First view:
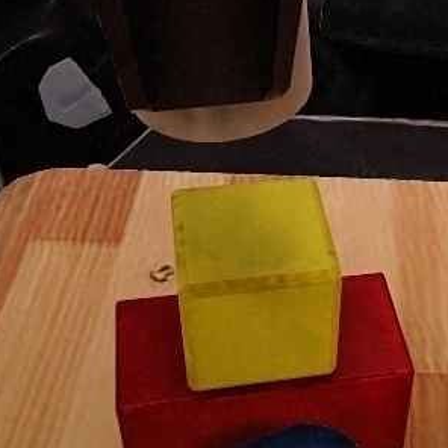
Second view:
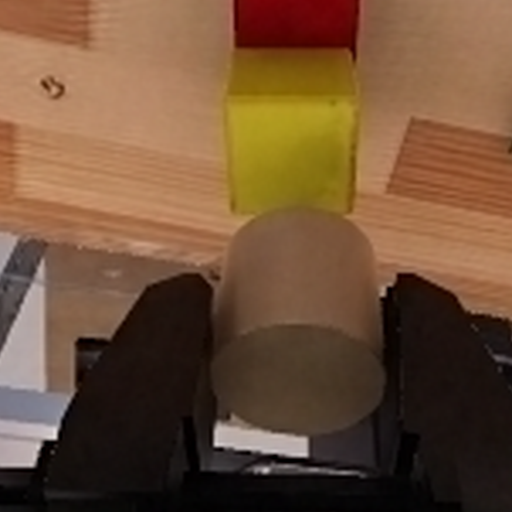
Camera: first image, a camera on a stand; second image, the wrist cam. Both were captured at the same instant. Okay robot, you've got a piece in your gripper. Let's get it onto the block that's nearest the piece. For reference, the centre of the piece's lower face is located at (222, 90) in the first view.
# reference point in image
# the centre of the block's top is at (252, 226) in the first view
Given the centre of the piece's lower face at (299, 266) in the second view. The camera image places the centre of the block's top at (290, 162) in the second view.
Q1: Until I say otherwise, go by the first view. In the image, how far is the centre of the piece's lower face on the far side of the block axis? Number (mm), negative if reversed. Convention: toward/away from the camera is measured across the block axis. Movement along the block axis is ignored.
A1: -2.4

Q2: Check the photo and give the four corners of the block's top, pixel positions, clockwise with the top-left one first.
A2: (169, 187), (314, 172), (343, 270), (179, 290)

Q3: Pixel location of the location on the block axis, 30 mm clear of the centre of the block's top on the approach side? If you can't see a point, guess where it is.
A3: (246, 92)

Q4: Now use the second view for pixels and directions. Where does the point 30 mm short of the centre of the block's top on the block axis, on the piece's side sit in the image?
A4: (288, 242)

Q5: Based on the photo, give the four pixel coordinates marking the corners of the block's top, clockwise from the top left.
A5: (221, 100), (358, 99), (352, 218), (230, 218)

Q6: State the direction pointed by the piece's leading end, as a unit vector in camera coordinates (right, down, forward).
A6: [0.03, -0.71, 0.71]

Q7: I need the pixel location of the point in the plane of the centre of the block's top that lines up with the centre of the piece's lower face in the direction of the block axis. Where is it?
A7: (300, 178)

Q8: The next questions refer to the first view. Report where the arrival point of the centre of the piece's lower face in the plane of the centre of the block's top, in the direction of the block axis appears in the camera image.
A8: (232, 236)
